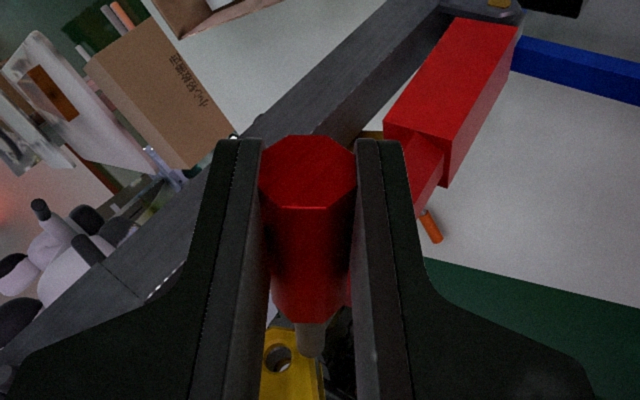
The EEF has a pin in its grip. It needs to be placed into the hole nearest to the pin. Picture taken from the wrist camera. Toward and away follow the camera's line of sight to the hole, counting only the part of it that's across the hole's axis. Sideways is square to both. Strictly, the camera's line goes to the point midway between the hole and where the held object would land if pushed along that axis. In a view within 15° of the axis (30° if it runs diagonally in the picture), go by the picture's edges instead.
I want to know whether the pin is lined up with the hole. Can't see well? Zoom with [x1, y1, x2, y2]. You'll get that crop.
[210, 220, 390, 400]
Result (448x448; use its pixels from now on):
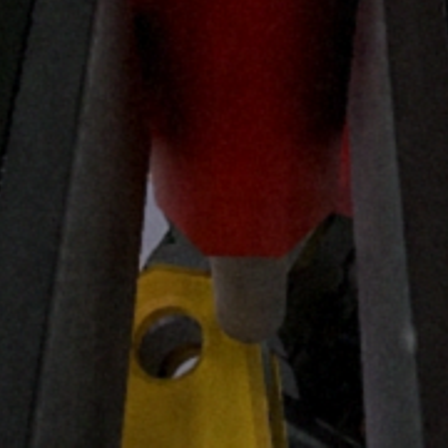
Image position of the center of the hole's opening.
(166, 339)
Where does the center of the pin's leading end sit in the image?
(250, 319)
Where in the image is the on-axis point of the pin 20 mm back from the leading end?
(247, 215)
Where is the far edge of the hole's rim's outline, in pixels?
(151, 309)
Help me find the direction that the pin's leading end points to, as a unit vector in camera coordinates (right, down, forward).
[-0.01, 0.64, 0.77]
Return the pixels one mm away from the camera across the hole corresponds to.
10.7
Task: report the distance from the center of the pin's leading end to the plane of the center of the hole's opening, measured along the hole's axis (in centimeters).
0.27
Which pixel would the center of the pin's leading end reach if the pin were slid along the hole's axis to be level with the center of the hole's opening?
(255, 330)
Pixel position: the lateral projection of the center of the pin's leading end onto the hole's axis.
(159, 329)
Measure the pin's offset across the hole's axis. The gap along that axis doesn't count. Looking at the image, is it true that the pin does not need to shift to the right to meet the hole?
Yes
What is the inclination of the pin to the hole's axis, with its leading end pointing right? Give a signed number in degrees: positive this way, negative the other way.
-8
